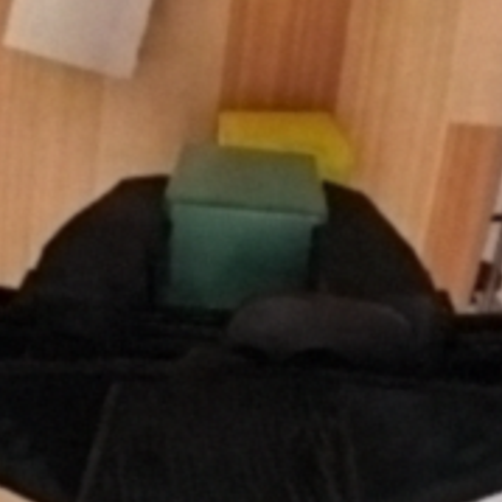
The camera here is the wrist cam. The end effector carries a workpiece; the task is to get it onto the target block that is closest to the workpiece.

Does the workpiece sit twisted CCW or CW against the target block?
It sits twisted 4° CW.
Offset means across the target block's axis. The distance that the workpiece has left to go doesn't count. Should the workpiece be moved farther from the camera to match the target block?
Yes
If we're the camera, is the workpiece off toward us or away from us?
toward us
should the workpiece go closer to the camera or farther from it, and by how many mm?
farther from the camera, 6.8 mm
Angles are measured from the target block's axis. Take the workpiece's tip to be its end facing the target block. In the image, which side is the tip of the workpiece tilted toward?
Right
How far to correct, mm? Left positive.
-9.1 mm
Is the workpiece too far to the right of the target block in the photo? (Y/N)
N
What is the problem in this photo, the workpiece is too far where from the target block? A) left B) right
A
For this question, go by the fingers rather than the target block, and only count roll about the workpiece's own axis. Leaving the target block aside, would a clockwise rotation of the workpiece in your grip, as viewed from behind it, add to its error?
Yes
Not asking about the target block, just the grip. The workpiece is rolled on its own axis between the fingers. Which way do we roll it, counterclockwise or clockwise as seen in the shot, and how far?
Counterclockwise, 3°
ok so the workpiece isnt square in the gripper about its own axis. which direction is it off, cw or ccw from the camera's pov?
cw
